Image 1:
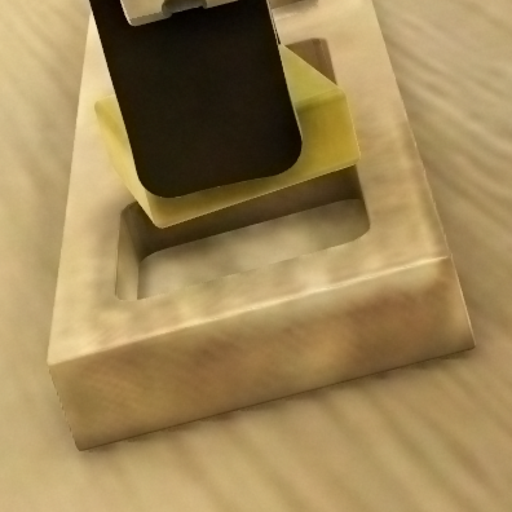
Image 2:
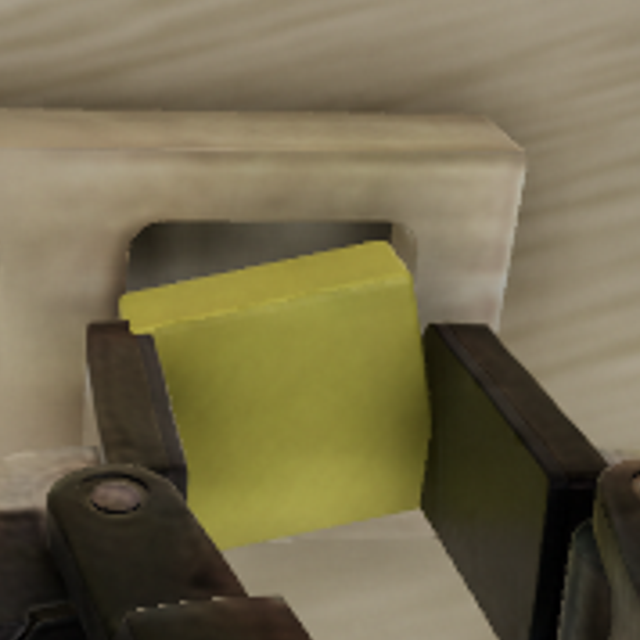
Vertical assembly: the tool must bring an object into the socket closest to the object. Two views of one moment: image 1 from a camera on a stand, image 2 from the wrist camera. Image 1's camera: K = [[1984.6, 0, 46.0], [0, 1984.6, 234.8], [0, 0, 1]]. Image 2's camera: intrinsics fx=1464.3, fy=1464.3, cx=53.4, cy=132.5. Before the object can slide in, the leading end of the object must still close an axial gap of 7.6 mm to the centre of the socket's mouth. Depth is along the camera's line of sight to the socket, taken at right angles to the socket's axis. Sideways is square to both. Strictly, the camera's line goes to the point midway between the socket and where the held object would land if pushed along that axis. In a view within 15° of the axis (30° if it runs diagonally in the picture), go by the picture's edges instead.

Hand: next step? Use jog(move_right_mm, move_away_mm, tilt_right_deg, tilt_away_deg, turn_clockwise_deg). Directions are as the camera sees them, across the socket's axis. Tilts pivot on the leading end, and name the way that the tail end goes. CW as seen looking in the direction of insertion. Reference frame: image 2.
jog(0.3, 1.6, 1, 3, 14)
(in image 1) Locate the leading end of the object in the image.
(231, 166)
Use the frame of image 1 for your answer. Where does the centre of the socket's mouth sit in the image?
(237, 218)
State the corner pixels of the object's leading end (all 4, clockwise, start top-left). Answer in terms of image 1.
(110, 168), (297, 107), (364, 163), (157, 232)
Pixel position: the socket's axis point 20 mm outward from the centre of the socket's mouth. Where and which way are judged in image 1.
(197, 92)
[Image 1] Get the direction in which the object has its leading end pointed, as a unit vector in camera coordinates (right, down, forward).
[0.27, 0.90, 0.34]
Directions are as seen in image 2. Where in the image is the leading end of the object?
(270, 377)
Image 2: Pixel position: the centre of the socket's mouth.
(262, 356)
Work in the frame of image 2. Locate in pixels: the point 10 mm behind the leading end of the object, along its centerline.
(288, 418)
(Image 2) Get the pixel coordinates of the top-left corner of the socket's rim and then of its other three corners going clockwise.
(129, 219), (422, 221), (384, 481), (110, 484)
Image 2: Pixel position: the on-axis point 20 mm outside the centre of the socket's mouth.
(304, 443)
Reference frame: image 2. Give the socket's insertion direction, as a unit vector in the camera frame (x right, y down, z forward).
[-0.10, -0.34, 0.94]
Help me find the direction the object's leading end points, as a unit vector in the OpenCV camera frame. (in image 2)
[-0.06, -0.30, 0.95]
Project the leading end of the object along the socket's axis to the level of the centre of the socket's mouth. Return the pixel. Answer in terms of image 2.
(256, 346)
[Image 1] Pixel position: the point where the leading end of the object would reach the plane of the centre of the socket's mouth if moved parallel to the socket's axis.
(246, 213)
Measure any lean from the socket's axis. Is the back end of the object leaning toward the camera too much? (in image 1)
No
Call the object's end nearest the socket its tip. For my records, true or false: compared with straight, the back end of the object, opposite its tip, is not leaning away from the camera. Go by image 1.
False
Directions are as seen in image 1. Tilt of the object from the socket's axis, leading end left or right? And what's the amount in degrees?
2° left
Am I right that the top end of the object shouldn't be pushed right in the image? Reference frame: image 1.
Yes
